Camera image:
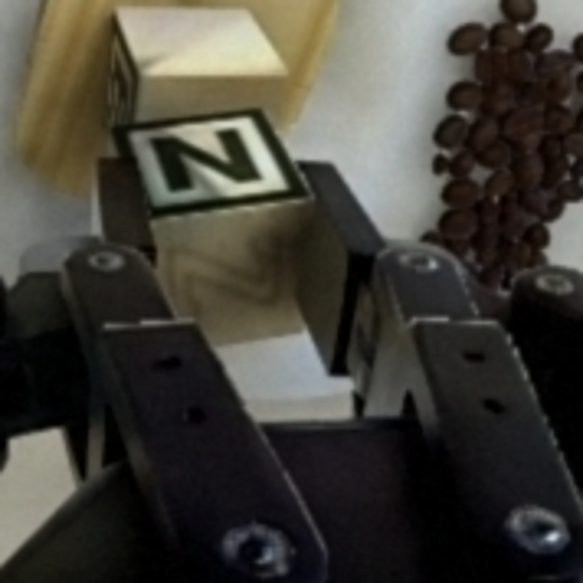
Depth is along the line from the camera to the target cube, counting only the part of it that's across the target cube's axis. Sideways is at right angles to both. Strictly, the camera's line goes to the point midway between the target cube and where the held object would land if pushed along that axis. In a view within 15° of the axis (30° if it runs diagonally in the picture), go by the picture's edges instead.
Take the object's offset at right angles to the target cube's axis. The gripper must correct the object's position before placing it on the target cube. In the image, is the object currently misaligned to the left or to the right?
To the left

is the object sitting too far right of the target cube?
no

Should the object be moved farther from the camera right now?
No

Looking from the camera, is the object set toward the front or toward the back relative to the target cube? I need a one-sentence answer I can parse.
It is set toward the back.

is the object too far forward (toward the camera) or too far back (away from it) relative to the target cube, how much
too far back, 4.3 mm

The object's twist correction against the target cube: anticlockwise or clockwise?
The twist correction is clockwise.
